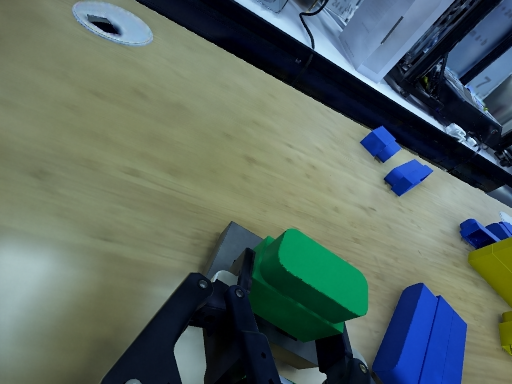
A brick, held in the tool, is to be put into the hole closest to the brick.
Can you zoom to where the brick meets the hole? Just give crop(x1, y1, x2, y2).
crop(180, 184, 380, 384)
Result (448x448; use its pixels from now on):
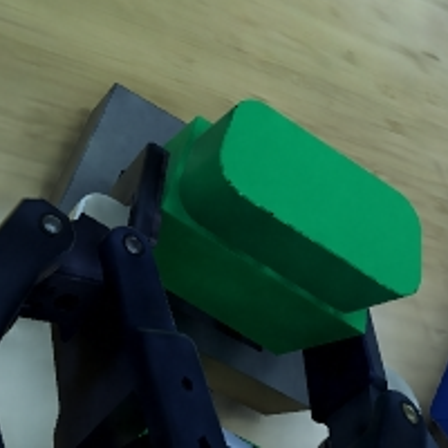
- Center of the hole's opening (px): (189, 257)
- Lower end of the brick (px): (207, 256)
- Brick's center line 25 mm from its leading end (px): (251, 232)
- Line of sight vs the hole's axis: 32.8°
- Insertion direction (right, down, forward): [-0.46, 0.56, 0.69]
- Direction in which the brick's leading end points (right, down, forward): [-0.46, 0.55, 0.69]
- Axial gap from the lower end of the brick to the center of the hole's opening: 10.2 mm
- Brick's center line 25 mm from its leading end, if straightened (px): (251, 233)
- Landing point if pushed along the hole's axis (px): (191, 264)

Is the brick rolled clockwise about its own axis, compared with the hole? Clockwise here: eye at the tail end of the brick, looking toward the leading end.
Yes

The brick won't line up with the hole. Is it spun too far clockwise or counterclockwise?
It's spun 2.9° too far clockwise.
